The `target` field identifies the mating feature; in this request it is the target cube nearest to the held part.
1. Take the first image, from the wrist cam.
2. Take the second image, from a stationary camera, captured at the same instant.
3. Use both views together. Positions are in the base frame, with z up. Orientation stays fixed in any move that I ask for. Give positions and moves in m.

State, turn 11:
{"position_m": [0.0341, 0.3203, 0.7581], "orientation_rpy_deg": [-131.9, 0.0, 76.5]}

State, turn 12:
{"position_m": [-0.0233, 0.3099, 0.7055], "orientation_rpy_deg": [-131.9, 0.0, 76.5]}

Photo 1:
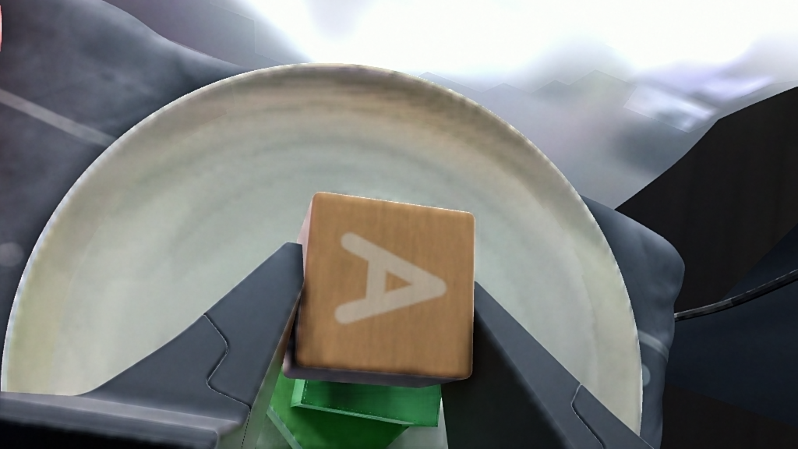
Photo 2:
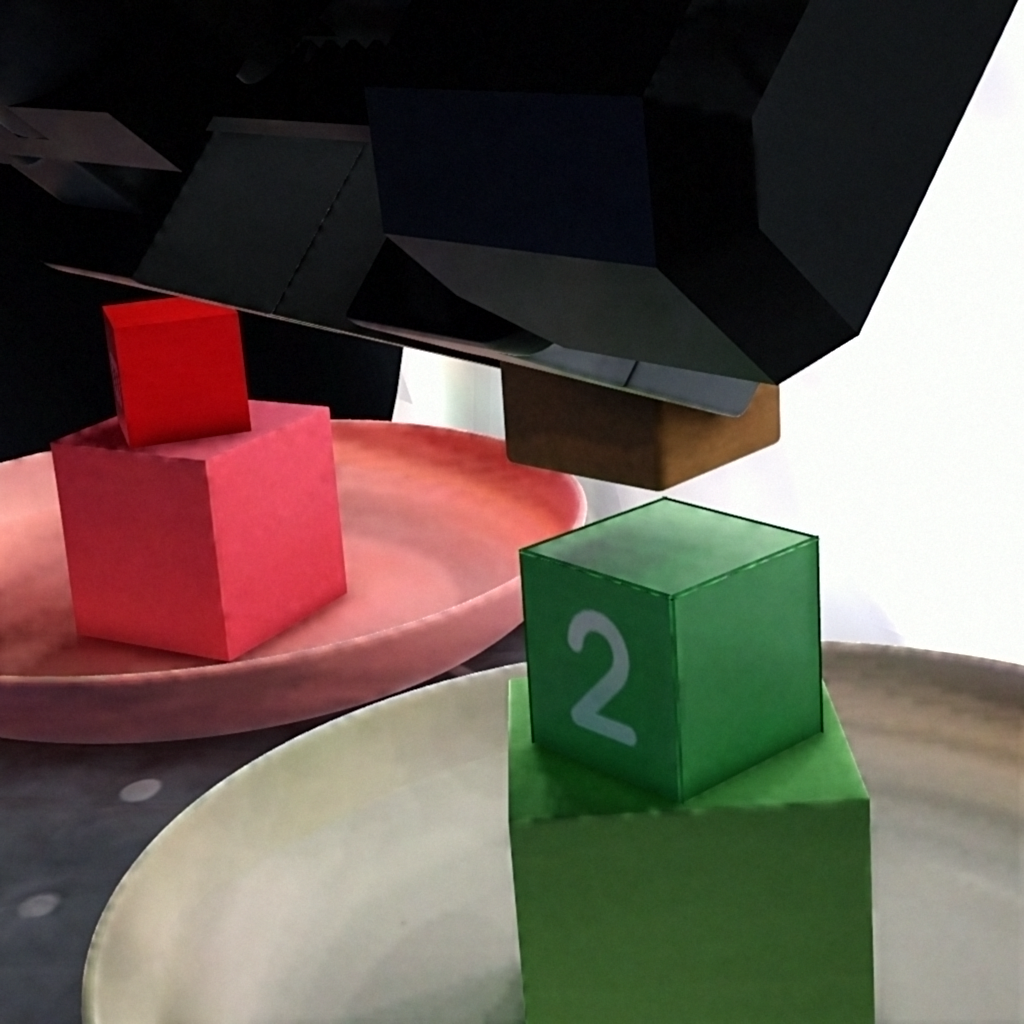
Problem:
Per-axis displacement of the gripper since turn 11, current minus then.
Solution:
[-0.0574, -0.0104, -0.0526]
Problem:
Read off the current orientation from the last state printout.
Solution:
[-131.9, 0.0, 76.5]
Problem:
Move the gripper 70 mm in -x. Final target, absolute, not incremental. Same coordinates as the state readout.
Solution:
[-0.0933, 0.3099, 0.7055]
